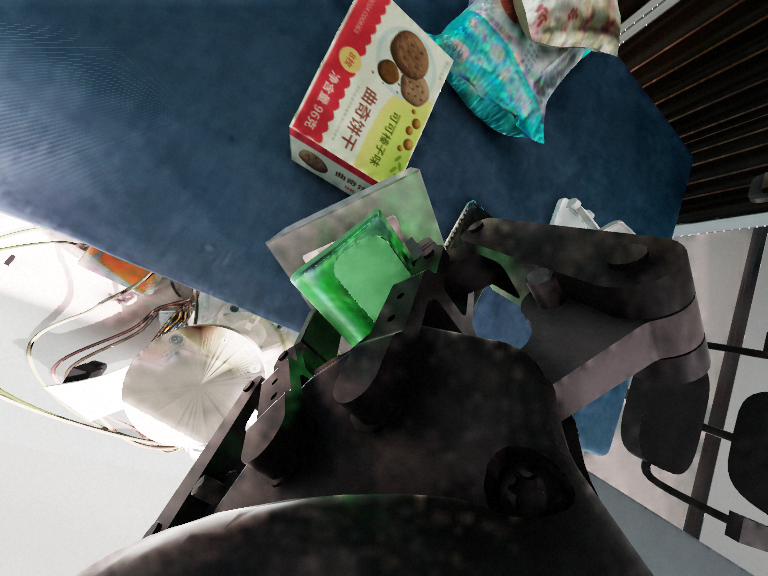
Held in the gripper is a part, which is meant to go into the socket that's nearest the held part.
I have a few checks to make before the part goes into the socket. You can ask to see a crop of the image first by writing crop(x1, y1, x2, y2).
crop(200, 100, 480, 380)
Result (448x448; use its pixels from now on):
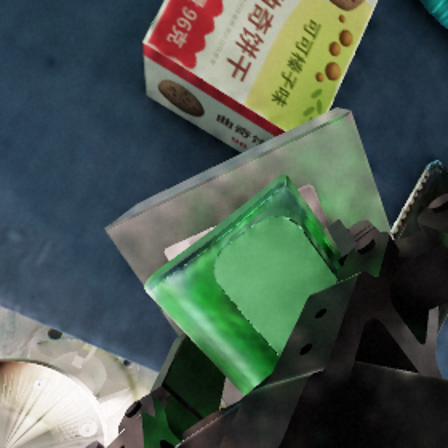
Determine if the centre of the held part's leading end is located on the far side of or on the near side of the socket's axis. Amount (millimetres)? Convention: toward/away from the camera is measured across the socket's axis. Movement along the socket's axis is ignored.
Near side, 5.5 mm
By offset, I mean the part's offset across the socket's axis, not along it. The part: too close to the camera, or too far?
Too close
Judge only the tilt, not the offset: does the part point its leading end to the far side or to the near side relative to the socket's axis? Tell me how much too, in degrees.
Far side, 7°
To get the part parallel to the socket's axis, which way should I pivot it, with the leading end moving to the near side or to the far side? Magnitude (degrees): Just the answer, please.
Near side, 7°
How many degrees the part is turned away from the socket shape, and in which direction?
12° counterclockwise
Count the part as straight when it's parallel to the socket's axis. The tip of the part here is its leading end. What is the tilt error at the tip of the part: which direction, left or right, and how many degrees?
Right, 2°
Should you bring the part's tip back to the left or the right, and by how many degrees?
The left, 2°
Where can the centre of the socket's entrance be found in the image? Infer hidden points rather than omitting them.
[273, 292]
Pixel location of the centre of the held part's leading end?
[272, 293]
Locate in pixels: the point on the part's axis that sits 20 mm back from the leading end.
[270, 313]
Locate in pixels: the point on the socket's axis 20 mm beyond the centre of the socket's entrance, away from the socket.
[272, 315]
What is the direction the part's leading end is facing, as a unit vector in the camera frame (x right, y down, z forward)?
[-0.01, -0.36, 0.93]
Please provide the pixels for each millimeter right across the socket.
2.3
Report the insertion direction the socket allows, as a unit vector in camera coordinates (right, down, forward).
[-0.03, -0.46, 0.89]
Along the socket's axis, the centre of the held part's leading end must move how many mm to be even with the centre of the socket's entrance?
12.5 mm
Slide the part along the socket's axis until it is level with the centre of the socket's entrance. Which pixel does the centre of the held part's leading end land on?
[273, 280]
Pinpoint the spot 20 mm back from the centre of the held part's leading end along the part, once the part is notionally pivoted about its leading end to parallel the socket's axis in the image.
[271, 319]
